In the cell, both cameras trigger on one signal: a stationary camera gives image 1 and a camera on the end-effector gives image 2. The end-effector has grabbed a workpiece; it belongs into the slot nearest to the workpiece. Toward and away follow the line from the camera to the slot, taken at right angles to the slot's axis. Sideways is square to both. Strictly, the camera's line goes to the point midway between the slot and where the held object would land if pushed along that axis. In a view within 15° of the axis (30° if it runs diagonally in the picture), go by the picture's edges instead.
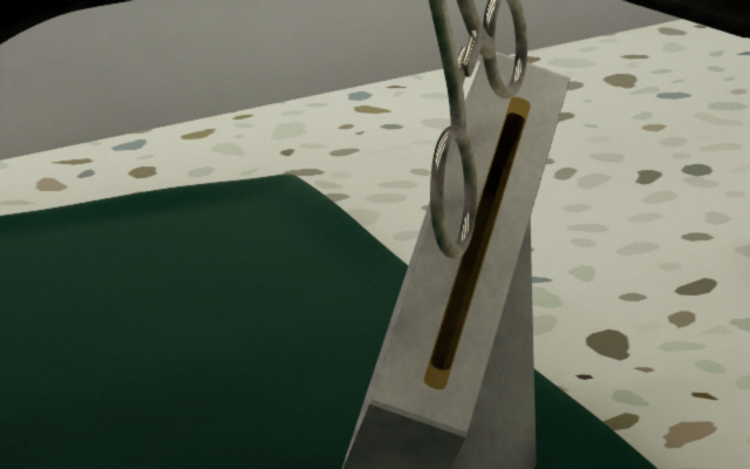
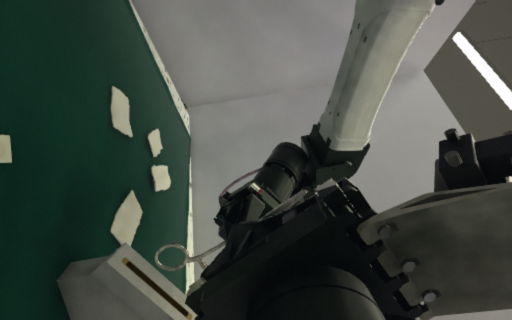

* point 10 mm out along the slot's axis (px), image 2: (163, 286)
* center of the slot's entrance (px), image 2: (158, 289)
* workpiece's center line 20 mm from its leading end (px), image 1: (475, 94)
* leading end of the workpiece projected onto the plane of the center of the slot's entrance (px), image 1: (472, 208)
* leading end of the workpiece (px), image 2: (177, 285)
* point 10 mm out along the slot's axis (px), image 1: (490, 212)

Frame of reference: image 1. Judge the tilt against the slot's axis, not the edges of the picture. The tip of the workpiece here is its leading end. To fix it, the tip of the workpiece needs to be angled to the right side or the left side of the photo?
It needs to be angled to the left side.

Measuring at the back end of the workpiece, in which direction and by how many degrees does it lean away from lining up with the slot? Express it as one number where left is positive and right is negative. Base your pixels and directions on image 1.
+27°

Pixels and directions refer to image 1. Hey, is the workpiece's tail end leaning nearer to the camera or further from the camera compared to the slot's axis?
further

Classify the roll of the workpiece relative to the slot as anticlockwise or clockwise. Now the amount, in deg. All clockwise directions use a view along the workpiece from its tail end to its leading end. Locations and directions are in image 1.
0°
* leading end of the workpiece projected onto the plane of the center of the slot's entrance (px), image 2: (166, 290)

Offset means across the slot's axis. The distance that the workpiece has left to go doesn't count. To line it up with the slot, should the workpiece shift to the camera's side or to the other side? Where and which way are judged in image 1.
the camera's side

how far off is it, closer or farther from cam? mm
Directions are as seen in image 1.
farther, 6.3 mm
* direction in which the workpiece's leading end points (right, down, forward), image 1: [0.23, 0.69, 0.69]

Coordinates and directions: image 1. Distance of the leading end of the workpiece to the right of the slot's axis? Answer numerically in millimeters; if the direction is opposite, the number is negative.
-4.1

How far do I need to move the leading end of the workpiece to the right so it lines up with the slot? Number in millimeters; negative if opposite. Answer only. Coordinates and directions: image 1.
4.1
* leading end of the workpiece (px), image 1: (493, 160)
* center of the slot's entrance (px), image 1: (479, 235)

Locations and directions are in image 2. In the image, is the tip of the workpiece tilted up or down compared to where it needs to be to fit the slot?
down

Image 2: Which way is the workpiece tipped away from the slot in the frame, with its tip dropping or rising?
dropping
